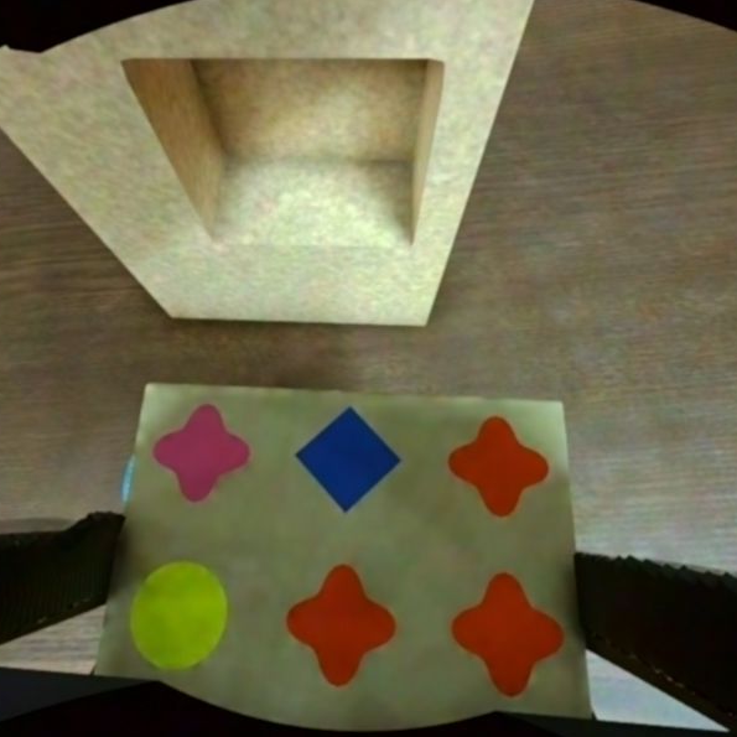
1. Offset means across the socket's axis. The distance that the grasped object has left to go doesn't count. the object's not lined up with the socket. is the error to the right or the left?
to the right

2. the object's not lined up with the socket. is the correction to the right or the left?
to the left

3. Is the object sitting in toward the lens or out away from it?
in

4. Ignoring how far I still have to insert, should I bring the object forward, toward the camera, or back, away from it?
I should bring it back.
